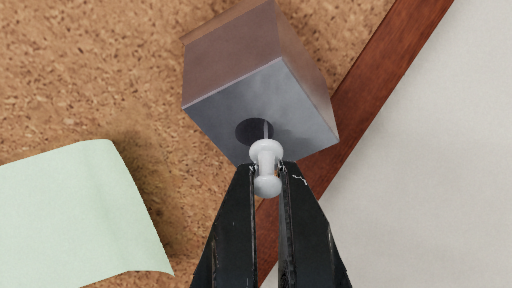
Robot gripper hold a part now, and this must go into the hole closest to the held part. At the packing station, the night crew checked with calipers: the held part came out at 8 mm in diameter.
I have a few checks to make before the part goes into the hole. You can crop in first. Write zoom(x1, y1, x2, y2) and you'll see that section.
zoom(200, 80, 360, 240)
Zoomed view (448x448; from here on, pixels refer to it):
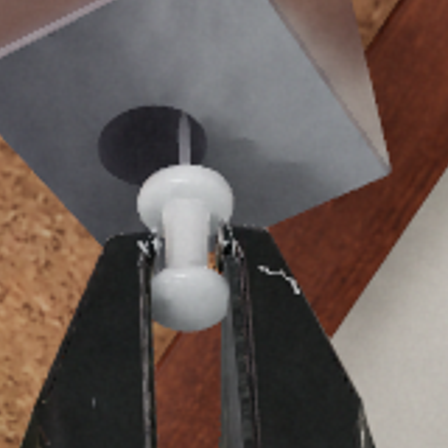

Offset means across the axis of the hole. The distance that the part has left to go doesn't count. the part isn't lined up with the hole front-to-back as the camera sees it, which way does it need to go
back, away from the camera

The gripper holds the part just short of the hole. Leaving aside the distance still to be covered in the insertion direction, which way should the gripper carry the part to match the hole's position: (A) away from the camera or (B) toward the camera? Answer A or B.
A

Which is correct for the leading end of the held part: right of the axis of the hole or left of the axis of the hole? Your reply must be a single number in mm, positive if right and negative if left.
3

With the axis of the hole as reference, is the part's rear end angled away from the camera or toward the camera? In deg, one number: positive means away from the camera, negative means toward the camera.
-2

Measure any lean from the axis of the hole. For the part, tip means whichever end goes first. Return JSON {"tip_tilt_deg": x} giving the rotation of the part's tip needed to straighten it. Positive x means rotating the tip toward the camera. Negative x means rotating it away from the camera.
{"tip_tilt_deg": 2}

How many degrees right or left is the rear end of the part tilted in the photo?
3° left.

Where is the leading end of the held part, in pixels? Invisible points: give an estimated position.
[183, 110]

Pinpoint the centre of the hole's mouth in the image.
[152, 146]

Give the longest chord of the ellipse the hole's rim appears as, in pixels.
110

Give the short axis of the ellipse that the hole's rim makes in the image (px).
80

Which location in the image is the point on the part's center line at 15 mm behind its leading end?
[186, 228]

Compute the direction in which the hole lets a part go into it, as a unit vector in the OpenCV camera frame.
[-0.05, -0.70, 0.72]

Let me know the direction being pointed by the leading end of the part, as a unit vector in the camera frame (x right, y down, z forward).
[0.00, -0.68, 0.73]

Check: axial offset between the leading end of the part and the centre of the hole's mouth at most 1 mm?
yes

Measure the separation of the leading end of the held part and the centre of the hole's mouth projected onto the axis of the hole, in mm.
0

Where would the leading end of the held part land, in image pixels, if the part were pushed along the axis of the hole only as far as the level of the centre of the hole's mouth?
[183, 109]

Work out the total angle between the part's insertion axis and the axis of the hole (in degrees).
3
